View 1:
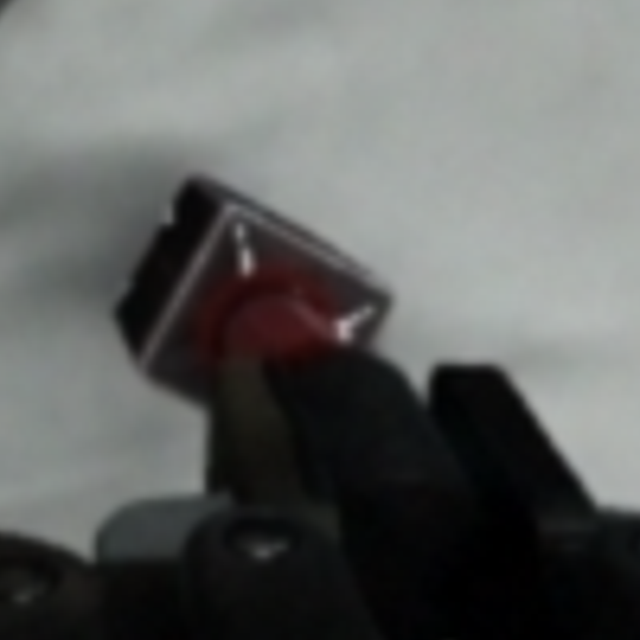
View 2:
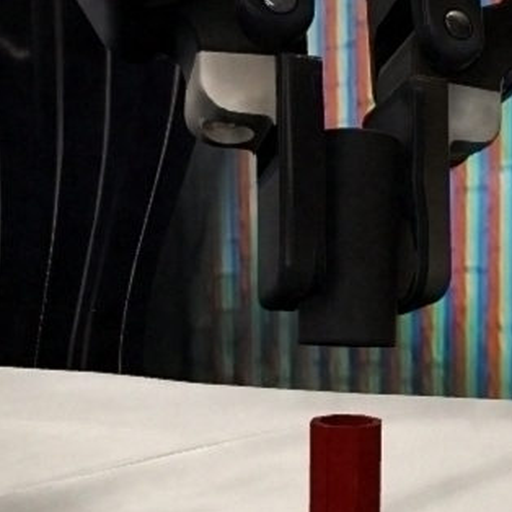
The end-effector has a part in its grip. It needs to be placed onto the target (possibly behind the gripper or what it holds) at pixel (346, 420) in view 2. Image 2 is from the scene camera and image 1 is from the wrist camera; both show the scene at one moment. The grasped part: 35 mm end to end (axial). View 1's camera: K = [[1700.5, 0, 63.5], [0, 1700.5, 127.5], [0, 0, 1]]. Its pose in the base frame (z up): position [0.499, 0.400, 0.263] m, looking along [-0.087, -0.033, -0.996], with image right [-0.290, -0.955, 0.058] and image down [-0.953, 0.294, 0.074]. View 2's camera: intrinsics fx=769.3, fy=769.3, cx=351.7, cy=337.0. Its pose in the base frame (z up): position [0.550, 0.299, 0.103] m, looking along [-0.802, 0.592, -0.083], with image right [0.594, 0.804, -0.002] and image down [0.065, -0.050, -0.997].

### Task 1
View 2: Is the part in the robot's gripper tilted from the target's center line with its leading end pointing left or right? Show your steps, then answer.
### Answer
Leading end at (346, 345)
30 mm back along its center line: (351, 170)
If it were straight, that would be at (346, 165)
The difference has a component of 5.9 px right
At about 5.94 px/mm, that's 5.9 / 5.94 = 1.0 mm
Its tail end leans asin(1.0 / 30) = 2° that way, so its leading end points left
Answer: left

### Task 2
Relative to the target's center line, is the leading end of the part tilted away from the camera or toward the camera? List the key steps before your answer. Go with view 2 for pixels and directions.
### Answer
If it were straight, the part would be seen about 85° from end-on
It's seen about 92° from end-on
Its tail end leans 92 - 85 = 7° away from the camera, so its leading end points toward the camera
Answer: toward

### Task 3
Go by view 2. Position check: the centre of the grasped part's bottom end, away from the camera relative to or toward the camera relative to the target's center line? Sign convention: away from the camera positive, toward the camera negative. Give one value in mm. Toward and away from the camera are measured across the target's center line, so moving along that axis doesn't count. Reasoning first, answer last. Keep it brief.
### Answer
View 2: leading end at (346, 345), target at (346, 420)
View 1: leading end at (341, 424), target at (317, 392)
Let g be the gap along the axis, d the offset away from view 2's camera, and s the offset to the right in view 2
s ≈ 0.0 mm
In view 2 it looks 12.6 mm out along the axis: 0.98 g + 0.19 d = 12.6
In view 1 it looks -0.4 mm across the axis (right is positive): -0.88 d - 0.48 s = -0.4
Solving: g = 12.8 mm, d = 0.5 mm
Answer: 0.5
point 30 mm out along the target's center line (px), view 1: (383, 465)
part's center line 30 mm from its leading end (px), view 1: (391, 546)
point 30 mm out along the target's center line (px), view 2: (346, 242)
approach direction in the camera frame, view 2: [0.00, 1.00, 0.08]
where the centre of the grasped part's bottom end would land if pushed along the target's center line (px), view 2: (346, 419)
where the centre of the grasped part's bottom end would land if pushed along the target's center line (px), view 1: (316, 395)
